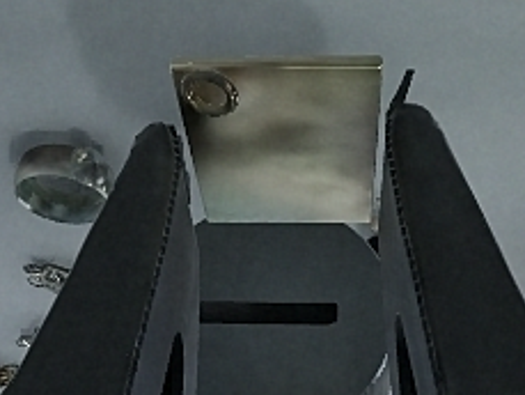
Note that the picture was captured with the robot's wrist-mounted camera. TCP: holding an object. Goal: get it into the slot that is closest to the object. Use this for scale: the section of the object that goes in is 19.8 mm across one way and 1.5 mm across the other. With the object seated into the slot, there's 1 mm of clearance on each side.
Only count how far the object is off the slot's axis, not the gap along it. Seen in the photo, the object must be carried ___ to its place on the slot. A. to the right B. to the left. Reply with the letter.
B
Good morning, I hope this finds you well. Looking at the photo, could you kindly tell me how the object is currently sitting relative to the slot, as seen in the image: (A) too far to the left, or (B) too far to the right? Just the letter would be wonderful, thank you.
B
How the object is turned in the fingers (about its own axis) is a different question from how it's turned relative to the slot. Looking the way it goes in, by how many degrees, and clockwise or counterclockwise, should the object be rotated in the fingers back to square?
It should be rotated 2° counterclockwise back to square.
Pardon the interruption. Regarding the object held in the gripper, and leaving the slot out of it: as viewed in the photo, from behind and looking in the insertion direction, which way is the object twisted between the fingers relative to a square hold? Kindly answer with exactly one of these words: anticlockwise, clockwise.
clockwise
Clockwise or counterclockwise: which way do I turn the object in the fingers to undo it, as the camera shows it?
counterclockwise
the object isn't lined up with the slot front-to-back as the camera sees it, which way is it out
forward, toward the camera
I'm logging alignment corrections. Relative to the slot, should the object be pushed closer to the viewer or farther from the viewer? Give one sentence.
It should be pushed farther from the viewer.
